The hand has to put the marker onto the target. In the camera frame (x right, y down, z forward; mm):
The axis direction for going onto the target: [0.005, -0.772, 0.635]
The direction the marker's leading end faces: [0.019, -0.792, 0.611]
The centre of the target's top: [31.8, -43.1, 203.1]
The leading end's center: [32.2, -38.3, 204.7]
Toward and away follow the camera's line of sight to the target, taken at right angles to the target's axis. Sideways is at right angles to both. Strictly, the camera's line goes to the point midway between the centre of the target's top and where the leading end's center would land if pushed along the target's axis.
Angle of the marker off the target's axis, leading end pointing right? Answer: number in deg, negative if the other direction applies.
+1.2
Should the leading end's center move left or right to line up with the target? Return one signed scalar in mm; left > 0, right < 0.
-0.6
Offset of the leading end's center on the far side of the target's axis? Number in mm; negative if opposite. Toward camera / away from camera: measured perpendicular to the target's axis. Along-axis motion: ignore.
+4.3
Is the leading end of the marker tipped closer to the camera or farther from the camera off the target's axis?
closer
